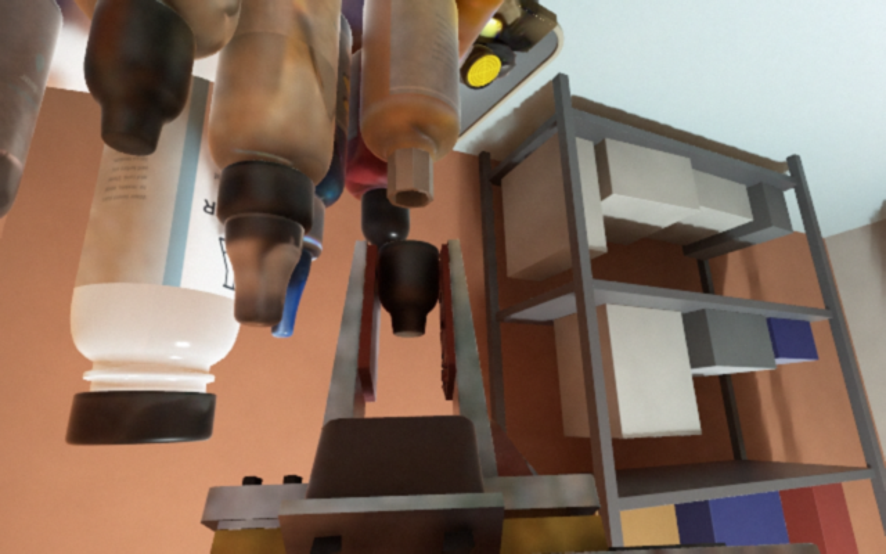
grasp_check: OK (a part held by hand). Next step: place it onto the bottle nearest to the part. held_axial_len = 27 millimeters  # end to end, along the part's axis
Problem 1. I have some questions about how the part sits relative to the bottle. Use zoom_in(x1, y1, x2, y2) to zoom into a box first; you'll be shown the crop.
zoom_in(240, 150, 510, 420)
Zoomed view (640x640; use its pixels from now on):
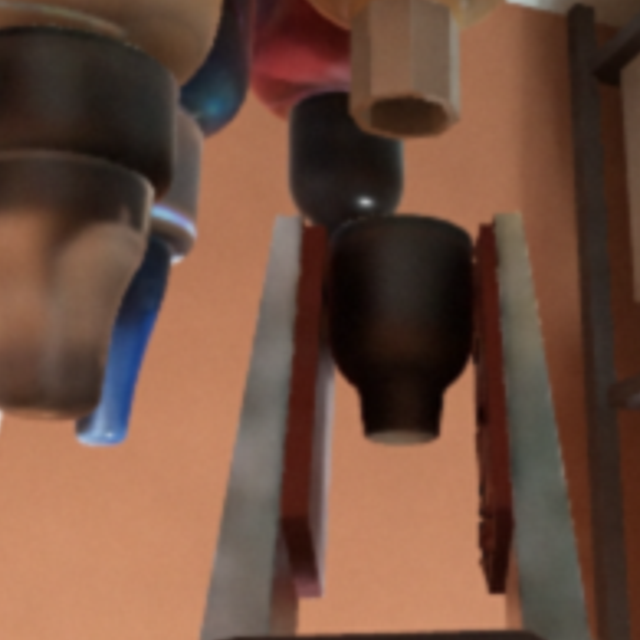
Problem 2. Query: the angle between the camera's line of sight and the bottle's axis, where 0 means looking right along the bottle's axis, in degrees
64
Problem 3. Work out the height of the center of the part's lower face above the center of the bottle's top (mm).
16.2
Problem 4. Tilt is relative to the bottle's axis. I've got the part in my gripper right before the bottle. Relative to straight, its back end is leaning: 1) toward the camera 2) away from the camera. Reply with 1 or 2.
1
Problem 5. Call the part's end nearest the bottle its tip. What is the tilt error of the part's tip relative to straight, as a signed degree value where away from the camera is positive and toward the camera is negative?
+3°
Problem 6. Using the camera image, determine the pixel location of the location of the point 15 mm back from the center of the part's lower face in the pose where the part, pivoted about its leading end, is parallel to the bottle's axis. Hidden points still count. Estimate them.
[401, 349]
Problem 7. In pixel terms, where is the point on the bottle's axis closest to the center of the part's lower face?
[405, 228]
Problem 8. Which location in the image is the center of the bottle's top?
[405, 116]
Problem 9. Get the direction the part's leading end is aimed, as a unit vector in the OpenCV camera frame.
[-0.02, -0.94, 0.33]
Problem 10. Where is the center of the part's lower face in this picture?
[401, 241]
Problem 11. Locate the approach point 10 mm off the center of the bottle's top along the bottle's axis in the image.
[405, 184]
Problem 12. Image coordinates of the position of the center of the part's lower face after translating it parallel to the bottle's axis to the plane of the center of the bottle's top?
[401, 132]
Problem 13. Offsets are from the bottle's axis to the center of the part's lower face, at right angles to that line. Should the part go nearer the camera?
Yes
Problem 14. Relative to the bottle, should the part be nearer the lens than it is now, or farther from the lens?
Nearer
